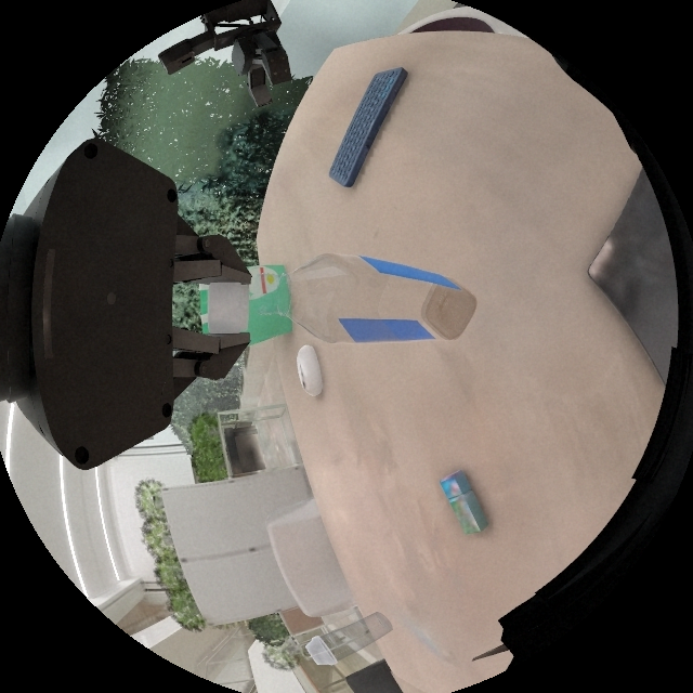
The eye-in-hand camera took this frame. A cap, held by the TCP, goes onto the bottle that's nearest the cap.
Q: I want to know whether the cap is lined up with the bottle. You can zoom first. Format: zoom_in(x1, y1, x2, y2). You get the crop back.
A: zoom_in(170, 240, 280, 350)
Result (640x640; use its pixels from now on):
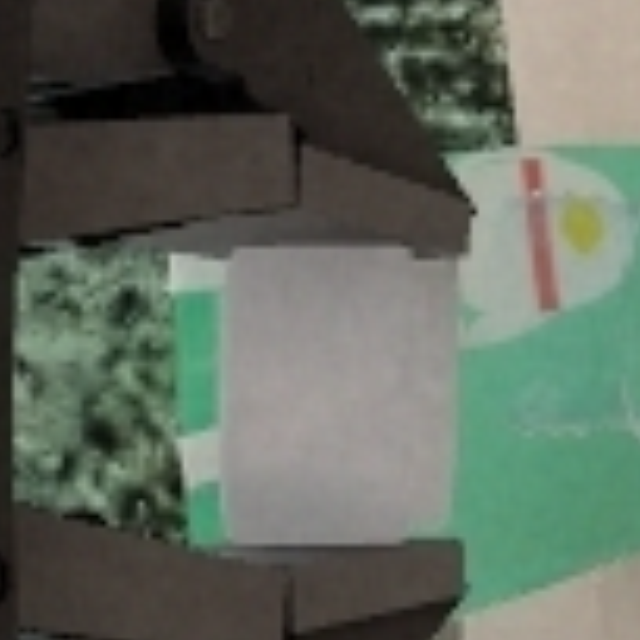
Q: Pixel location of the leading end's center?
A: x=444, y=394
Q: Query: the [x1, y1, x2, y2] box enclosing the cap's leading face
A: [432, 260, 458, 528]
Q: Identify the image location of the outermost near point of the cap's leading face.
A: x=458, y=398
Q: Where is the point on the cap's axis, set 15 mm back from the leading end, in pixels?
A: x=310, y=394
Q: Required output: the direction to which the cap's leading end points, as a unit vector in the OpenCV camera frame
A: [0.88, -0.03, 0.48]
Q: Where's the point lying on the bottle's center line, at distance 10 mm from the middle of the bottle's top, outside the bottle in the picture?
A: x=431, y=309
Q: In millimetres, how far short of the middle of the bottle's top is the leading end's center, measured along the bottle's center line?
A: 8 mm
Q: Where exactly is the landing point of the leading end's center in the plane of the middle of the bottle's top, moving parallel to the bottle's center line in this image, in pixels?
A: x=513, y=394
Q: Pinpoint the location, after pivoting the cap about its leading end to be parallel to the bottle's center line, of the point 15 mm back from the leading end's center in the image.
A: x=310, y=394
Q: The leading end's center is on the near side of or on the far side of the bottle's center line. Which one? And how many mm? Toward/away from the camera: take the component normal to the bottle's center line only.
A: Can't tell exactly from this view: probably between 4 mm to the near side and 10 mm to the far side. I'd look again from closer, or from another side.
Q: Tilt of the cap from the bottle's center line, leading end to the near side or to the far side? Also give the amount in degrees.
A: 4° to the near side
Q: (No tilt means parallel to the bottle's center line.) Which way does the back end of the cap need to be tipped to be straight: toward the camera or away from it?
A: The back end needs to be tipped toward the camera.
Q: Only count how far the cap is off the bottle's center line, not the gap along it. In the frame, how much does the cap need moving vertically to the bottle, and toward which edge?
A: 9 mm, toward the top edge
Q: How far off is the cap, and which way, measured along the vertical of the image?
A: 9 mm toward the bottom
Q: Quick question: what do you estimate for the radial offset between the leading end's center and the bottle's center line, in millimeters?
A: 9
